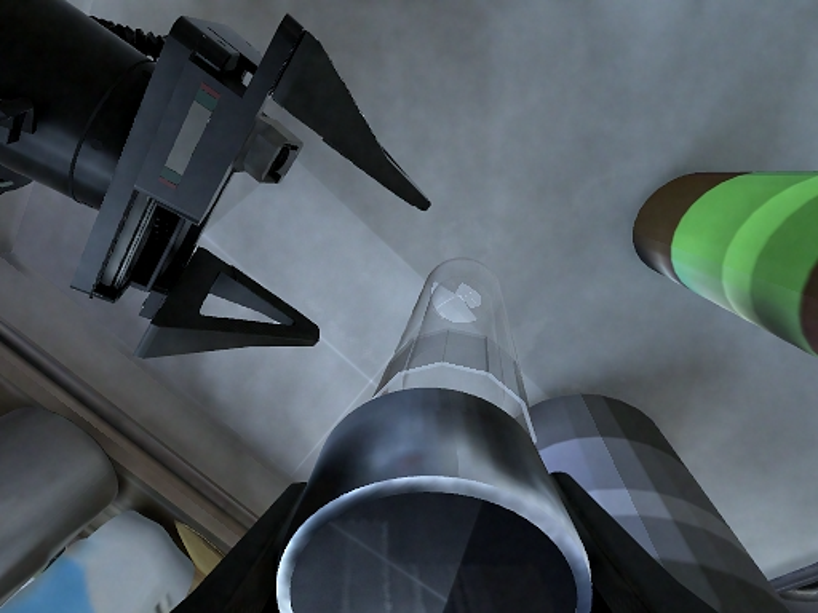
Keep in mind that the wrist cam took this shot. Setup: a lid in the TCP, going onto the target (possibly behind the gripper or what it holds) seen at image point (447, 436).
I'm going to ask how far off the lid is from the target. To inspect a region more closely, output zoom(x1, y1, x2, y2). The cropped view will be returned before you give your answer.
zoom(210, 133, 690, 613)
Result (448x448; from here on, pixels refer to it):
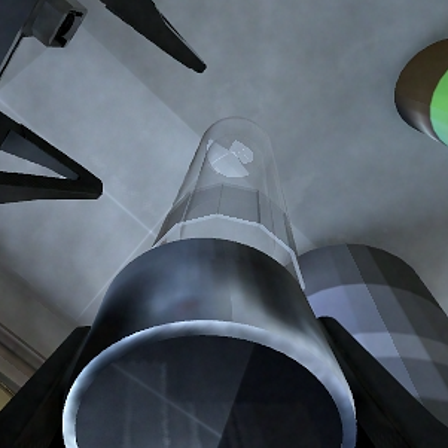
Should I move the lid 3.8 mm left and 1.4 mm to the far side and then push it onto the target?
Not yet. That move goes the wrong way. Swing the lid's rear end 7.8° left and 5.6° to the far side, pivoting on its leading end. Move the lid 3.8 mm right and 1.4 mm to the far side. Then slide it straight on.
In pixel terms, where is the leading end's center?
[204, 333]
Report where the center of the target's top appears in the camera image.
[222, 283]
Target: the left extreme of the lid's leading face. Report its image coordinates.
[98, 323]
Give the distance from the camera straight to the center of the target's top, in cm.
13.3 cm
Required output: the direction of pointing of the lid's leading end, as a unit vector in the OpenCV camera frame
[0.04, -0.27, 0.96]
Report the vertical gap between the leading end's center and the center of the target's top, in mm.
24.9
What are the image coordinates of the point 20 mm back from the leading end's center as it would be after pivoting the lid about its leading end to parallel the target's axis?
[194, 398]
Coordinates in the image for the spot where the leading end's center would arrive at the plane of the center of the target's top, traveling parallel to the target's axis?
[212, 278]
